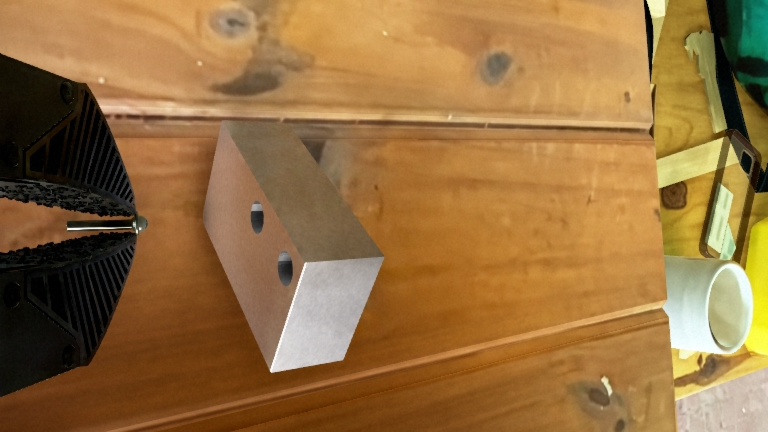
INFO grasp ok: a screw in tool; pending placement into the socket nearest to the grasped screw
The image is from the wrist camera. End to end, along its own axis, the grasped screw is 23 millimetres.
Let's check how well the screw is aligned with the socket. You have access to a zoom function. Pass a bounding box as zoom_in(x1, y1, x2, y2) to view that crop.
zoom_in(50, 90, 340, 380)
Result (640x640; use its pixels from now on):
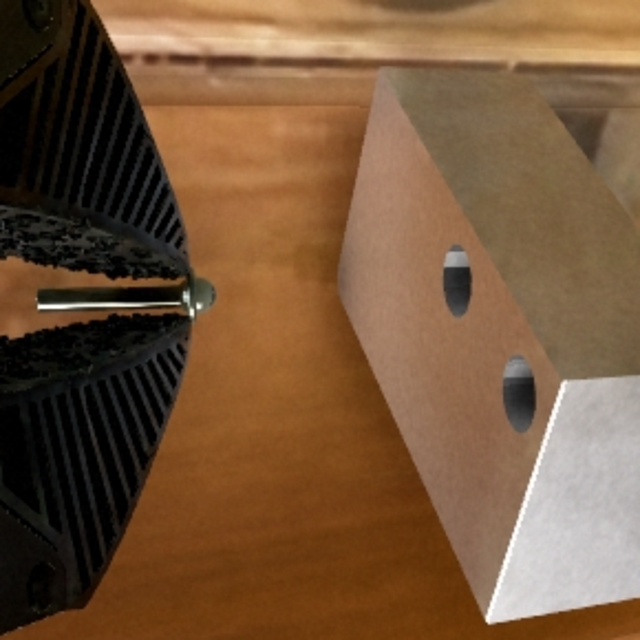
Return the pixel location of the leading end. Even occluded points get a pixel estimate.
(216, 294)
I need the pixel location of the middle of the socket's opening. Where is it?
(457, 281)
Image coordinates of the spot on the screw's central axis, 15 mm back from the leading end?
(100, 298)
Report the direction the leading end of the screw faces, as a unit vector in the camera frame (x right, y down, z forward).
[0.93, -0.03, 0.37]
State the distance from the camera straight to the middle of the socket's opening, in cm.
21.5 cm
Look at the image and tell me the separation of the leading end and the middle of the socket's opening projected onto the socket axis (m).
0.033
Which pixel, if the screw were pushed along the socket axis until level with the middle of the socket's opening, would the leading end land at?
(438, 287)
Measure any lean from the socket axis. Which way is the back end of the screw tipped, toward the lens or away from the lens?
Away from the lens
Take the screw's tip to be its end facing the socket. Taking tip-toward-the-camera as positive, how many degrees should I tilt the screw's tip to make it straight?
-12 degrees
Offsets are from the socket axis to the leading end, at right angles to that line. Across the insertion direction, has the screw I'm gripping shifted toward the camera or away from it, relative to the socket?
It has shifted away from the camera.
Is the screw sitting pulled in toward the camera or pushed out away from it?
Pushed out away from the camera, 7 mm.
